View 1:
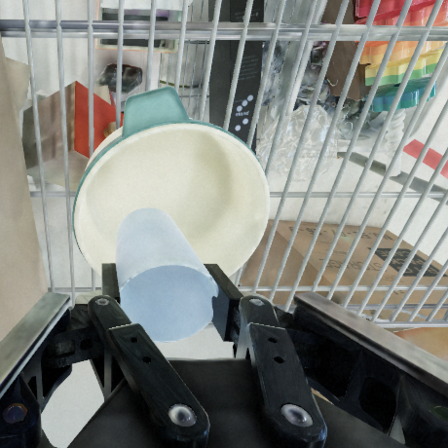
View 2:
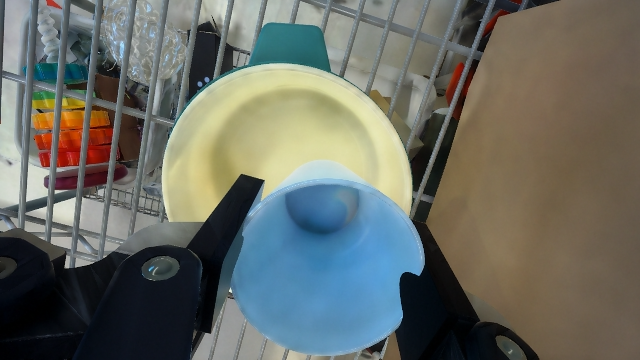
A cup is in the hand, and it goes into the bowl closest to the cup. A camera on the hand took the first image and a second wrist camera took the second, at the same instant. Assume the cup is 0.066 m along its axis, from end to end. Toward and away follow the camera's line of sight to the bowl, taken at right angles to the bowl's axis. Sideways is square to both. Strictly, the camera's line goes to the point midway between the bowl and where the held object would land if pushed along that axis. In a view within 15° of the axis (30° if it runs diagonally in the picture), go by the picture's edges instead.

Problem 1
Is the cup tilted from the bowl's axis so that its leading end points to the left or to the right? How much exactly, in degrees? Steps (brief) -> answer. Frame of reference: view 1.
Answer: Leading end at [146, 233]
50 mm back along its center line: [160, 283]
If it were straight, that would be at [160, 283]
The difference has a component of 0.3 px to the left
At about 1.98 px/mm, that's 0.3 / 1.98 = 0.2 mm
Its back end leans asin(0.2 / 50) = 0° that way
Final answer: 0 degrees
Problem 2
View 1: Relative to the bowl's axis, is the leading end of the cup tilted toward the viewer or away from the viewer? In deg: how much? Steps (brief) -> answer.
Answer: If it were straight, the cup would be seen about 32° from end-on
It's seen about 32° from end-on
Its back end leans 32 - 32 = 0°
Final answer: 0 degrees
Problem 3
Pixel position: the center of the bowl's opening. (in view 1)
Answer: [171, 224]
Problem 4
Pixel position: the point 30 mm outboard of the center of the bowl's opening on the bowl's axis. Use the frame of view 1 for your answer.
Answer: [183, 250]
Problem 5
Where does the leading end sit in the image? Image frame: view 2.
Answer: [322, 198]
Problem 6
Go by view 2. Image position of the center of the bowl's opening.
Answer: [287, 197]
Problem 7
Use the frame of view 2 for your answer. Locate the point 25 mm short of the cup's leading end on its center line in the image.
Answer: [323, 216]
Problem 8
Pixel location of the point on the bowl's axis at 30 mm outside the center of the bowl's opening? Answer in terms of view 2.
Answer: [278, 219]
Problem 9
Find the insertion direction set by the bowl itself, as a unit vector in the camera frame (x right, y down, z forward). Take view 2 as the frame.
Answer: [-0.01, -0.22, 0.98]
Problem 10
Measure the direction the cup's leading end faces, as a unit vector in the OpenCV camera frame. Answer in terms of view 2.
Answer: [-0.01, -0.22, 0.97]
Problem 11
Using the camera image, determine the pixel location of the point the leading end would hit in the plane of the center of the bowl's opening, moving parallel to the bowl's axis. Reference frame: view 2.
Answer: [322, 196]
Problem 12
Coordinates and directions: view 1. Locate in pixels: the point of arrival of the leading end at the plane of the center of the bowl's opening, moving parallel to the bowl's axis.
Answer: [145, 231]
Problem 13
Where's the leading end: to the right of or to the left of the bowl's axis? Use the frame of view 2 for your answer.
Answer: Right
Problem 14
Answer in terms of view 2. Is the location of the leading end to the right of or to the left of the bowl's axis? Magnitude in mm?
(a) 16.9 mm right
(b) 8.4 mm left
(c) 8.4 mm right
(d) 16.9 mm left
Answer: a
